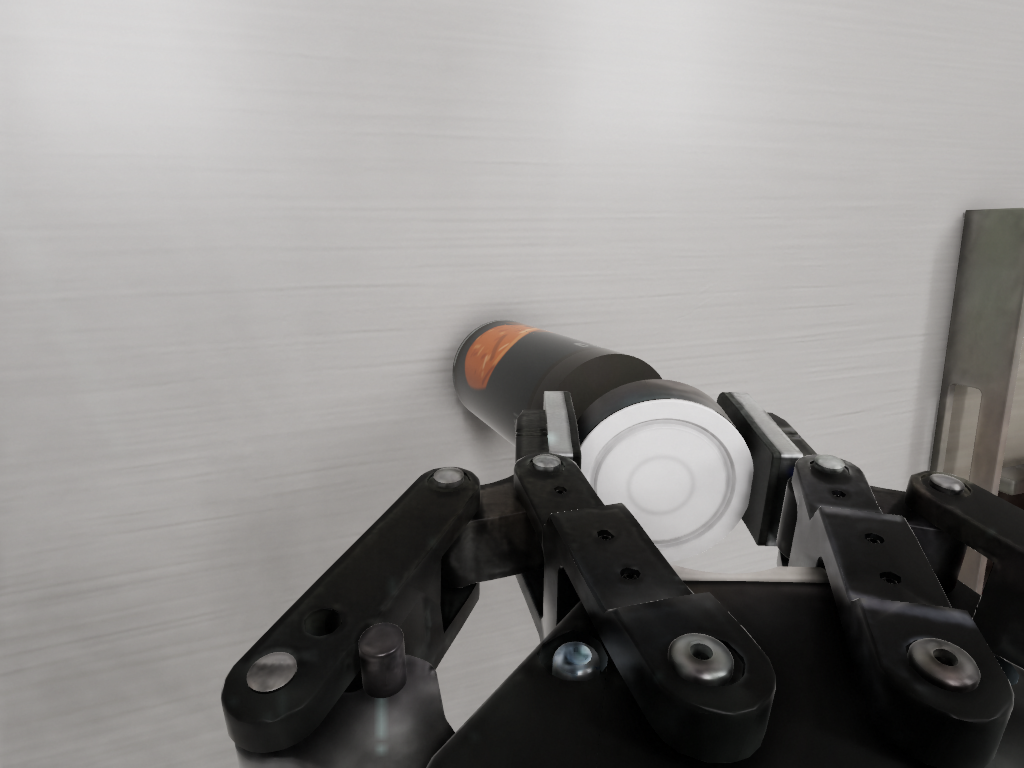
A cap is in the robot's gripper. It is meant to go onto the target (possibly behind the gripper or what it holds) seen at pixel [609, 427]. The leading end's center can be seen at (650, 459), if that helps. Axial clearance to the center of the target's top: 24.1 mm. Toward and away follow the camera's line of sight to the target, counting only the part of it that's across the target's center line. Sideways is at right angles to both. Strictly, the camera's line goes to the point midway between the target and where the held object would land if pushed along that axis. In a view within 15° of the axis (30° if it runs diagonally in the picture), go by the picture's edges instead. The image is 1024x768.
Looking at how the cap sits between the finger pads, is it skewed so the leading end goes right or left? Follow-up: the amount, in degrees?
Right, 1 deg
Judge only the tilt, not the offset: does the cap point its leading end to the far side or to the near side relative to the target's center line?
Far side
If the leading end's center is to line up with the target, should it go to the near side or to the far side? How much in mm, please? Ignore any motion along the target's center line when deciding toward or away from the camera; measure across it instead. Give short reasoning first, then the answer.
Leading end at (650, 459), target at (609, 427)
Gap along the axis ≈ 24.1 mm
Pushed straight on, it lands at (601, 431)
Its miss has a component of 5.0 px to the near side
Scale that way ≈ 3.11 px/mm
Offset = 5.0 / 3.11 = 1.6 mm
Answer: Far side, 1.6 mm
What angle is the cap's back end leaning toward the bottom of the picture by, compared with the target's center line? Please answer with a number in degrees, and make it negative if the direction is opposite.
18
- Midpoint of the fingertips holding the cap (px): (638, 422)
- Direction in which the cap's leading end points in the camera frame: [0.02, -0.35, 0.94]
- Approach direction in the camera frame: [-0.36, -0.20, 0.91]
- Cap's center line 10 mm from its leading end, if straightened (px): (675, 473)
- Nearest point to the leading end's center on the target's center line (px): (659, 453)
